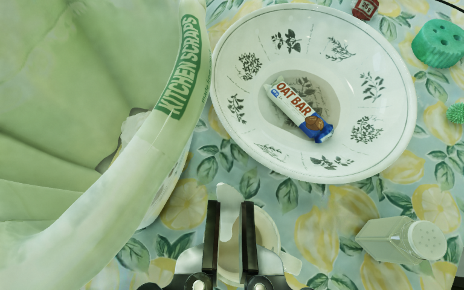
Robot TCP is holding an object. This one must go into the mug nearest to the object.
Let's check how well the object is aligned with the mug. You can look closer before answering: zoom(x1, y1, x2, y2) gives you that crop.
zoom(130, 100, 320, 290)
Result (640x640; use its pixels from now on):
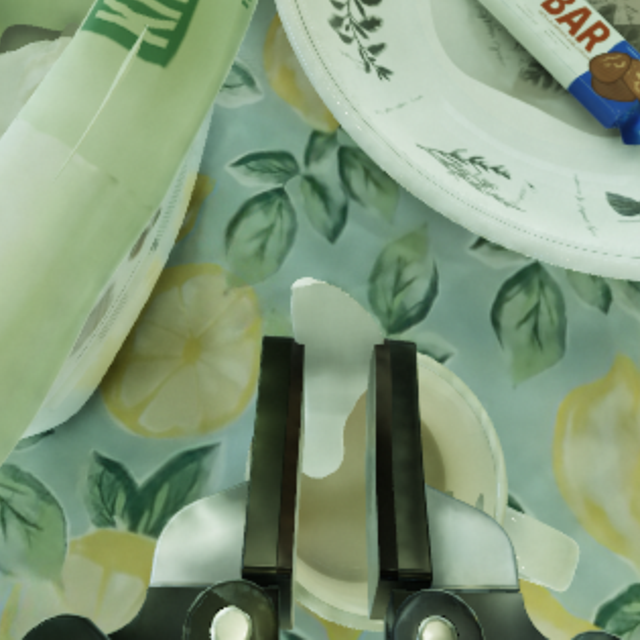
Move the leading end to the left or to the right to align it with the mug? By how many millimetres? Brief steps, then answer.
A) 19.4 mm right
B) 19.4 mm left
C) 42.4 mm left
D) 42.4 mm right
Leading end at (317, 474), mug at (378, 477)
Gap along the axis ≈ 8.9 mm
Pushed straight in, it lands at (316, 474)
Its miss has a component of 61.8 px to the left
Scale that way ≈ 3.19 px/mm
Offset = 61.8 / 3.19 = 19.4 mm
Answer: A
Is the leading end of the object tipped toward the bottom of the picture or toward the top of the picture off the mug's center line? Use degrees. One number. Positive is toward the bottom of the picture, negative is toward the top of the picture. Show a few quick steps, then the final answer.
Leading end at (317, 474)
50 mm back along its center line: (321, 441)
If it were straight, that would be at (321, 471)
The difference has a component of 29.3 px toward the top of the picture
At about 4.34 px/mm, that's 29.3 / 4.34 = 6.8 mm
Its rear end leans asin(6.8 / 50) = 8° that way, so its leading end points toward the bottom of the picture
Answer: 8
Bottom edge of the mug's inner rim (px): (380, 617)
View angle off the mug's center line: 5°
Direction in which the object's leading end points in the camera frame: [-0.05, 0.51, 0.86]
